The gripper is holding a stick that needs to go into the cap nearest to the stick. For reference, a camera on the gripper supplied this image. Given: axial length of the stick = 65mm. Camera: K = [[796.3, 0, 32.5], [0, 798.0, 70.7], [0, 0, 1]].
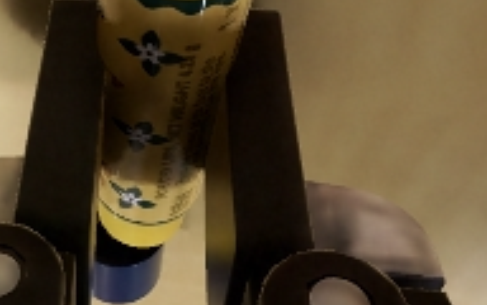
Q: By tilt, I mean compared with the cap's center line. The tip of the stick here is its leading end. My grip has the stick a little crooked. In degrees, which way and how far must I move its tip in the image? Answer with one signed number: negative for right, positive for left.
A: -2.2°
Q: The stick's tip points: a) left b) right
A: a
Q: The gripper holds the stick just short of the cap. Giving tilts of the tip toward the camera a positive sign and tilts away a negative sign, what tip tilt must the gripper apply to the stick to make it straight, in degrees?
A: +4.6°
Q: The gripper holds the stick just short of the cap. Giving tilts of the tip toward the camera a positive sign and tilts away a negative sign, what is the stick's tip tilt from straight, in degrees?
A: -4.6°
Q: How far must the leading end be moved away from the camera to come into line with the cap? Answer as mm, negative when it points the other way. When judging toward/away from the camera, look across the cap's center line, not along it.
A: 0
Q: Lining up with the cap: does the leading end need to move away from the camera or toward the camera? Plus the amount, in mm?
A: 0 mm
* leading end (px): (140, 212)
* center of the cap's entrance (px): (118, 223)
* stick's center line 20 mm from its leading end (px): (149, 147)
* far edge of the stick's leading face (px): (141, 175)
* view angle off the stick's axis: 26.8°
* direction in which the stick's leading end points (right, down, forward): [0.04, 0.59, 0.80]
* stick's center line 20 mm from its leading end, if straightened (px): (144, 137)
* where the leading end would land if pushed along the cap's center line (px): (139, 225)
